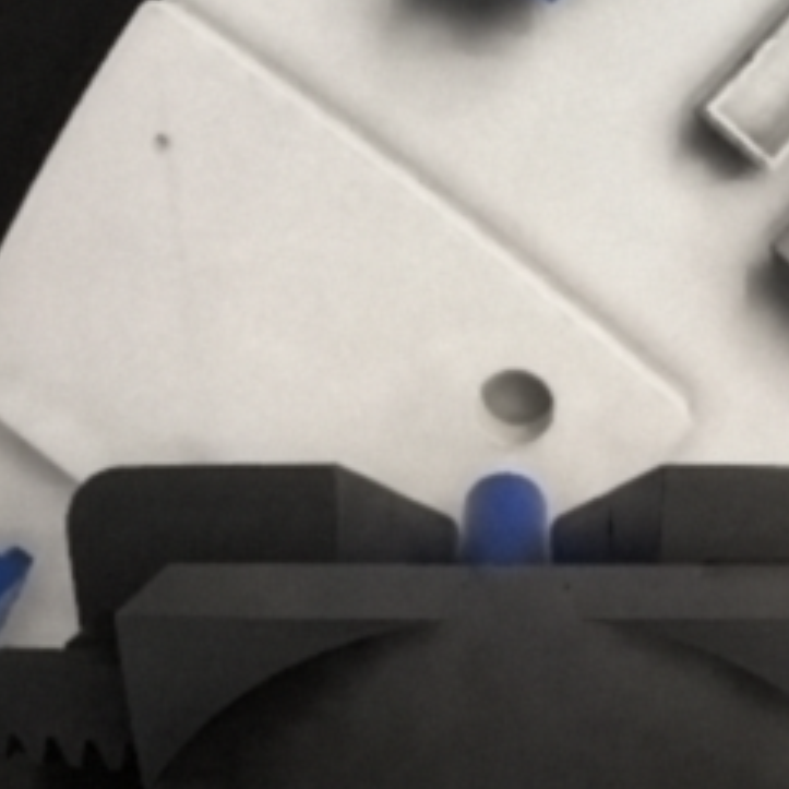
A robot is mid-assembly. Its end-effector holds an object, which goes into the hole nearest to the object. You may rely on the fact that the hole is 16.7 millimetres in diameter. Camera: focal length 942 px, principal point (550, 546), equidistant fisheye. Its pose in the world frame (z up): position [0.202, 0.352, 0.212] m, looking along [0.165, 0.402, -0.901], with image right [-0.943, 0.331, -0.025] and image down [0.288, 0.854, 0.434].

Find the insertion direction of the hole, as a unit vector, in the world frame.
[0.00, 0.00, -1.00]

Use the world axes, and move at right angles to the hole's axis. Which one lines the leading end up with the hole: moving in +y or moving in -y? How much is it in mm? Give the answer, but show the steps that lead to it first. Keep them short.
Move right ≈ -2.0 mm, along [-0.86, 0.50, 0.00]
Move away from the camera ≈ -10.8 mm, along [0.50, 0.86, 0.00]
y: -2.0 × 0.5 + -10.8 × 0.86 = -10.3 mm
=> -y, 10.3 mm

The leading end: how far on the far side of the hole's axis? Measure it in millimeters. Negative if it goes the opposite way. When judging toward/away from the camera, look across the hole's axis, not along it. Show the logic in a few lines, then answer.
Leading end at (505, 511), hole at (514, 407)
Gap along the axis ≈ 29.9 mm
Pushed straight in, it lands at (514, 456)
Its miss has a component of 47.4 px away from the camera
Scale that way ≈ 4.38 px/mm
Offset = 47.4 / 4.38 = 10.8 mm
=> 10.8

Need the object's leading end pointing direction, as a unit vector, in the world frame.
[0.06, -0.02, -1.00]

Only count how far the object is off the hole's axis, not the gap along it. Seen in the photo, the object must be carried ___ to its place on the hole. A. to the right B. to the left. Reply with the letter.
B

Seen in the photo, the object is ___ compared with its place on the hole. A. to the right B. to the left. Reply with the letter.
A
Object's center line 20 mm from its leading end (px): (504, 558)
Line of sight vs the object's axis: 24°
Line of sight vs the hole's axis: 18°
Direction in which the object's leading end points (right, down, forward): [-0.04, -0.43, 0.90]
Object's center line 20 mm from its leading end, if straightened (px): (497, 558)
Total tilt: 4°
